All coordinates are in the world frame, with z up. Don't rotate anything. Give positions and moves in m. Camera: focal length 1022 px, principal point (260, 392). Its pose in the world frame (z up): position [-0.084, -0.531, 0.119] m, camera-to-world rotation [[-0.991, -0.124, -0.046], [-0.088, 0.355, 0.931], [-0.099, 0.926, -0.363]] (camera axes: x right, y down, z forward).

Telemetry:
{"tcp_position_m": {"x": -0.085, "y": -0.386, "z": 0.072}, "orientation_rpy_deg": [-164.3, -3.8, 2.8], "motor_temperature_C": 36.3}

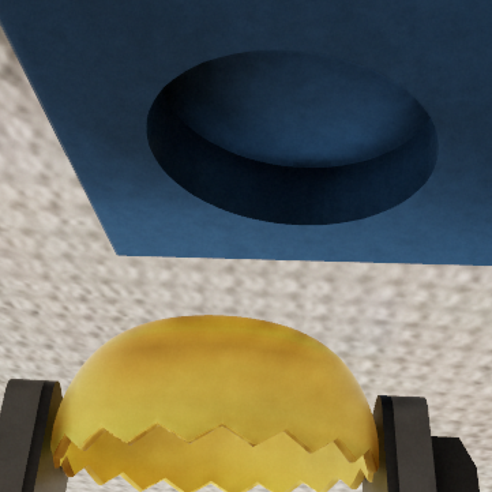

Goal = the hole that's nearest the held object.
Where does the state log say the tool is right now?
{"x": -0.085, "y": -0.386, "z": 0.072}

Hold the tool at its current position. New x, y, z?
{"x": -0.085, "y": -0.386, "z": 0.072}

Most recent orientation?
[-164.3, -3.8, 2.8]
